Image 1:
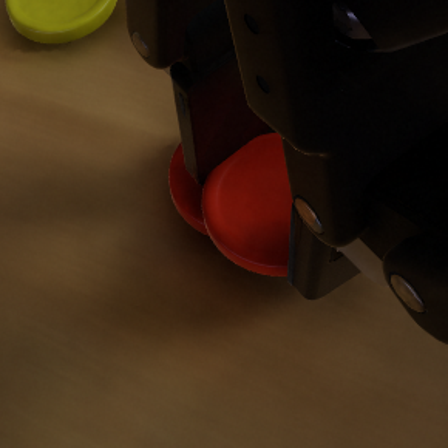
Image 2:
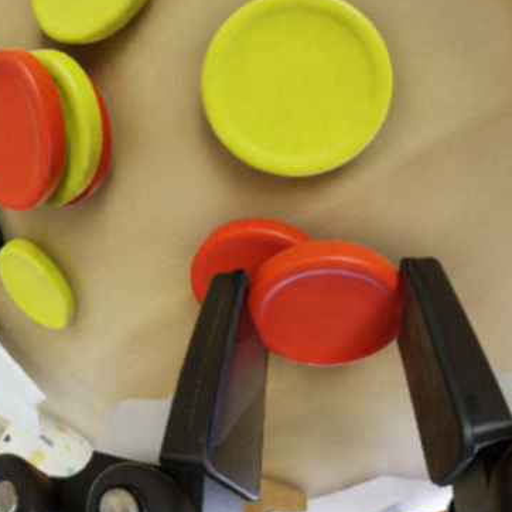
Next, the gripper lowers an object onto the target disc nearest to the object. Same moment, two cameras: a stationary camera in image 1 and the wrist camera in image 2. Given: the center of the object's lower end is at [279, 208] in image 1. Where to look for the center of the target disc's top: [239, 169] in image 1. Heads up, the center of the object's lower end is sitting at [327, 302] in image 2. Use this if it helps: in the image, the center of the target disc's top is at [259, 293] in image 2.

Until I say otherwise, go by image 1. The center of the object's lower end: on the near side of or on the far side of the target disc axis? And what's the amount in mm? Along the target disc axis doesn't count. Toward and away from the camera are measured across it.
11.4 mm to the near side
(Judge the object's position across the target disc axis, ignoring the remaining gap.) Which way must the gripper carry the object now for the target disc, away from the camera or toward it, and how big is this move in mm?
Away from the camera, 11.4 mm.
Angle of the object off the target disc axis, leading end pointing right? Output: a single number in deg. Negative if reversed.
2
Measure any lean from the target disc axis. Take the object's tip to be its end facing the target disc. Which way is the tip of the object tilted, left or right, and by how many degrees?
Right, 2 degrees
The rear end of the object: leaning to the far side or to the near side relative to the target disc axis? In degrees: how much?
2° to the near side
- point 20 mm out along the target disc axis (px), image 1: [238, 117]
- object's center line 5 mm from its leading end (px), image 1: [279, 197]
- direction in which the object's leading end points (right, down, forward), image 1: [0.26, 0.45, 0.86]
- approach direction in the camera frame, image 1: [0.22, 0.47, 0.85]
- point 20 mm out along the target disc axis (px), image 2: [244, 369]
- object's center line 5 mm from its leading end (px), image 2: [327, 320]
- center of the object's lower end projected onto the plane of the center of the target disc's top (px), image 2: [326, 292]
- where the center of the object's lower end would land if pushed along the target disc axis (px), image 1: [279, 215]
